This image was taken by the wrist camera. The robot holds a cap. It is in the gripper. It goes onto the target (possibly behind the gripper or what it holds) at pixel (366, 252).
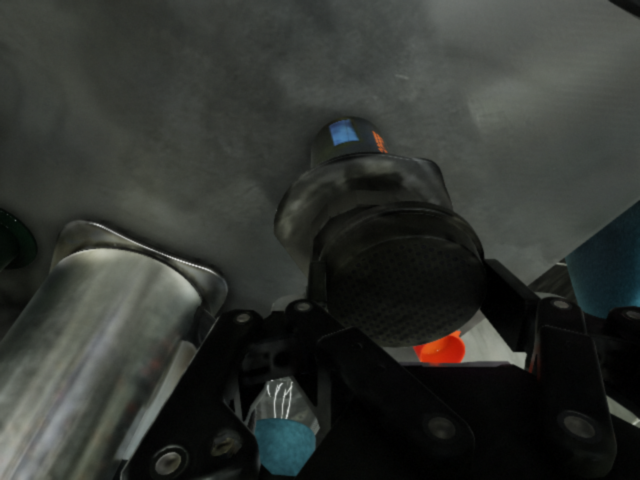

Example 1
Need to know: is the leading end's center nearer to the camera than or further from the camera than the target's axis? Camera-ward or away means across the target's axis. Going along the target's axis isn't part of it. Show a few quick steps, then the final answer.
Leading end at (398, 269), target at (366, 252)
Gap along the axis ≈ 30.6 mm
Pushed straight on, it lands at (387, 231)
Its miss has a component of 16.5 px nearer to the camera
Scale that way ≈ 1.46 px/mm
Offset = 16.5 / 1.46 = 11.3 mm
So: nearer

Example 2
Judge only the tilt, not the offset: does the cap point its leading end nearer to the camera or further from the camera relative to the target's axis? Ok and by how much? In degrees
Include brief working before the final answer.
Leading end at (398, 269)
10 mm back along its center line: (402, 285)
If it were straight, that would be at (402, 284)
The difference has a component of 0.4 px further from the camera
At about 1.63 px/mm, that's 0.4 / 1.63 = 0.2 mm
Its rear end leans asin(0.2 / 10) = 1° that way, so its leading end points nearer to the camera
So: 1° nearer

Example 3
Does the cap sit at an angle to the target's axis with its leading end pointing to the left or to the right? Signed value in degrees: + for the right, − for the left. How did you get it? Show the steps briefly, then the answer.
Leading end at (398, 269)
10 mm back along its center line: (402, 285)
If it were straight, that would be at (402, 284)
The difference has a component of 0.3 px to the left
At about 2.33 px/mm, that's 0.3 / 2.33 = 0.1 mm
Its rear end leans asin(0.1 / 10) = 1° that way, so its leading end points to the right
So: 1
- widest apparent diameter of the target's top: 115 px
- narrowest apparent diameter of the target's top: 89 px
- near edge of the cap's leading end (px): (385, 203)
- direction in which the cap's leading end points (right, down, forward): [0.00, -0.62, 0.79]
